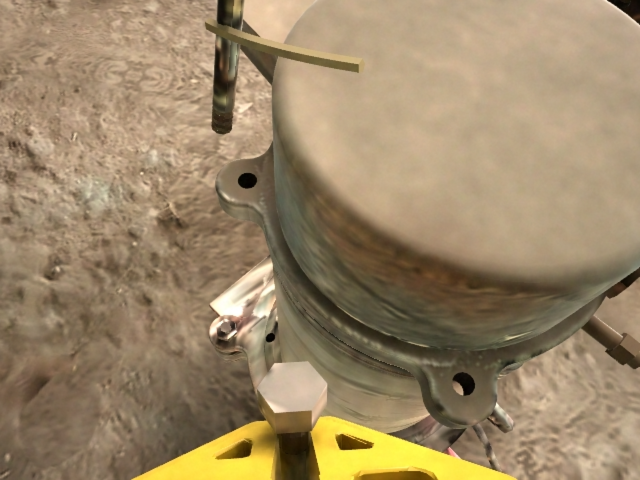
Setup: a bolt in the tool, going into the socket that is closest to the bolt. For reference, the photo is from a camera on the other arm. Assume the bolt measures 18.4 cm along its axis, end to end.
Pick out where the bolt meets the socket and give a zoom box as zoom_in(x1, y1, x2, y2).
zoom_in(100, 0, 370, 270)
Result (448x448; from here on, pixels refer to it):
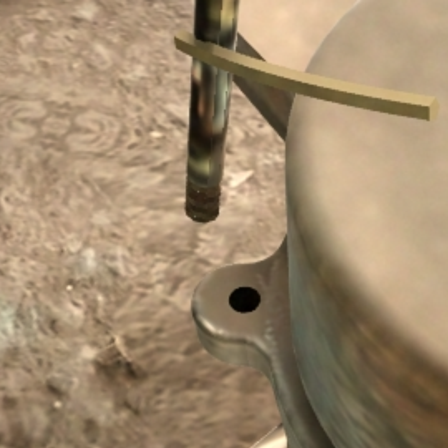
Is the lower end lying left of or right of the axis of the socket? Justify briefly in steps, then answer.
Lower end at [201, 213], socket at [244, 299]
Gap along the axis ≈ 27.0 mm
Pushed straight in, it lands at [221, 309]
Its miss has a component of 24.6 px left
Scale that way ≈ 5.47 px/mm
Offset = 24.6 / 5.47 = 4.5 mm
So: Left
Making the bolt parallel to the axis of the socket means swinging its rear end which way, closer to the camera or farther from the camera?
Closer
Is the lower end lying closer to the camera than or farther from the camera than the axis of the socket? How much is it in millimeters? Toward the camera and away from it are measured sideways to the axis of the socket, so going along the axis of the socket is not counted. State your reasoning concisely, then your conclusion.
Lower end at [201, 213], socket at [244, 299]
Gap along the axis ≈ 27.0 mm
Pushed straight in, it lands at [221, 309]
Its miss has a component of 6.3 px closer to the camera
Scale that way ≈ 4.52 px/mm
Offset = 6.3 / 4.52 = 1.4 mm
So: 1.4 mm closer
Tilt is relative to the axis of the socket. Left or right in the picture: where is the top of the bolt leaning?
Right
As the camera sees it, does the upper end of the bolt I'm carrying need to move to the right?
No
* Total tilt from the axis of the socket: 12°
